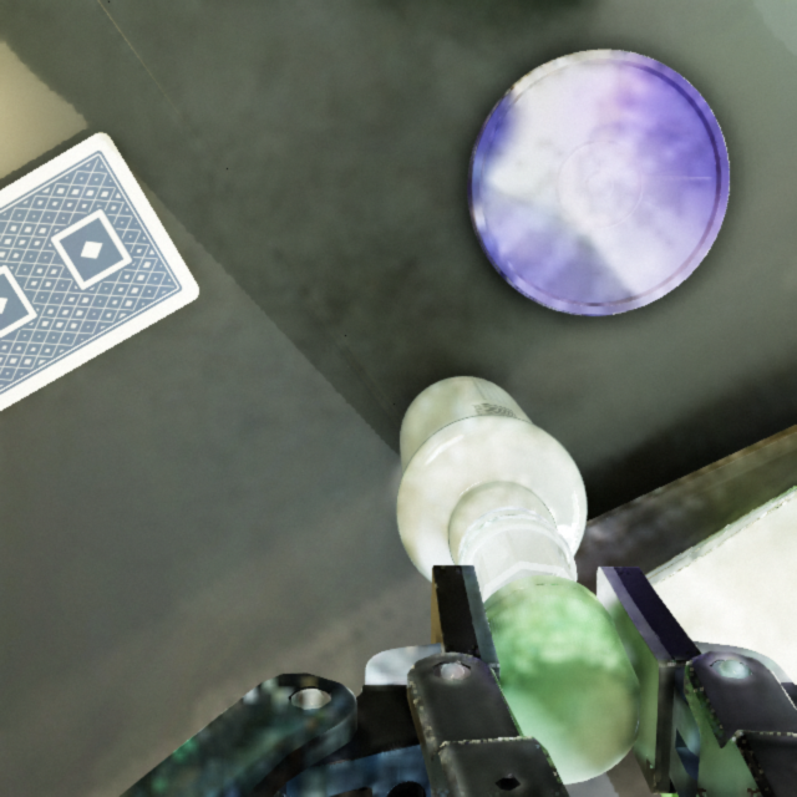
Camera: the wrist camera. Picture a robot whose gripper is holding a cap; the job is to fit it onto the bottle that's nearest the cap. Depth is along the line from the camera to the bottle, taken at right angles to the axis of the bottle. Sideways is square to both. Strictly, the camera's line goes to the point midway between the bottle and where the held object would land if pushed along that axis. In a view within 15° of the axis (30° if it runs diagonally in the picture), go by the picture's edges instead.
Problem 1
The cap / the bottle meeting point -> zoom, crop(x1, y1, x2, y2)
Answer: crop(390, 480, 650, 740)
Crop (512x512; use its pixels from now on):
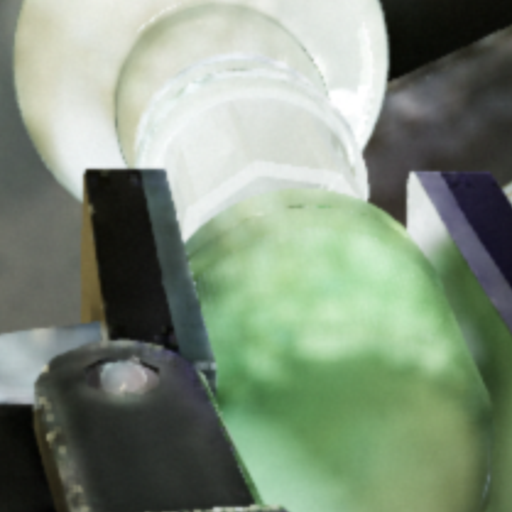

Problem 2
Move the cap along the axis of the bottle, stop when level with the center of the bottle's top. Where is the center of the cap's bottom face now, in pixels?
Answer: [276, 264]

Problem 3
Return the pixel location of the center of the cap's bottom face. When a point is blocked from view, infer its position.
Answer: [295, 312]

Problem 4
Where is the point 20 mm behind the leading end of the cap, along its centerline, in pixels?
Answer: [337, 450]

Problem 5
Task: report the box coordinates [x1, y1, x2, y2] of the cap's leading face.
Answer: [155, 186, 435, 432]

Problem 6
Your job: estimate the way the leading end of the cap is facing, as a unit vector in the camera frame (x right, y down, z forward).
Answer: [-0.02, -0.30, 0.95]

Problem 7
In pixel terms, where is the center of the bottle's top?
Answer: [279, 262]

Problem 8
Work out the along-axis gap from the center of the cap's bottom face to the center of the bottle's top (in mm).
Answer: 11 mm

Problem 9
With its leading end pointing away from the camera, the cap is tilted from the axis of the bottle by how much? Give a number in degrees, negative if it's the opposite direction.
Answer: -7

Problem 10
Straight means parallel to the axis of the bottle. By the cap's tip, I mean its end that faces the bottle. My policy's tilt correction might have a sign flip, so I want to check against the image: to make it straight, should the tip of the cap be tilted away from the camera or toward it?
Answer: The tip should be tilted away from the camera.

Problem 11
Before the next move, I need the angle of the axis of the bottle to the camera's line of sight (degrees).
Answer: 24°

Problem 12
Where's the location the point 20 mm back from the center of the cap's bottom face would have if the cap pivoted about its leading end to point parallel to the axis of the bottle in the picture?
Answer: [337, 419]
